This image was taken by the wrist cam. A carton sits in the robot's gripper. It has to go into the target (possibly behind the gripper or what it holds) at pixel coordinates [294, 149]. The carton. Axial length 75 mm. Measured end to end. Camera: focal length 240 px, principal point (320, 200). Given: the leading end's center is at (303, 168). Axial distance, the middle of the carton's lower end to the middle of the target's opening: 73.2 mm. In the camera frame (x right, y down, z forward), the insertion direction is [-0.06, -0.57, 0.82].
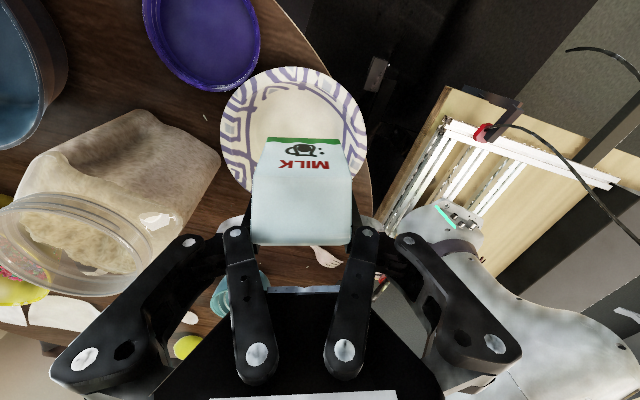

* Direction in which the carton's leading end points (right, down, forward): [-0.05, -0.58, 0.81]
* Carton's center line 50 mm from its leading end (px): (303, 209)
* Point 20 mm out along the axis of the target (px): (294, 157)
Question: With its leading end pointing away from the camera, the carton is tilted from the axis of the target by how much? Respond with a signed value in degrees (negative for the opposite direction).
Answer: -1
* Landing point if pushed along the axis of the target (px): (303, 134)
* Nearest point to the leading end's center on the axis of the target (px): (292, 186)
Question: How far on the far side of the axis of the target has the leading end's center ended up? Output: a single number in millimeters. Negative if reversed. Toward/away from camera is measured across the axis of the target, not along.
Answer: -16.4
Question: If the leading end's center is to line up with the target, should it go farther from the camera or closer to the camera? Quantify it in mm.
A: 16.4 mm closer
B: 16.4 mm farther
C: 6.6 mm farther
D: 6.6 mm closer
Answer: B
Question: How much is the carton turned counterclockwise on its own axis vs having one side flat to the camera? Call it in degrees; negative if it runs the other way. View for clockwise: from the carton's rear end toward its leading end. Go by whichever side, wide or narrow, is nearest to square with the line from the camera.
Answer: -1
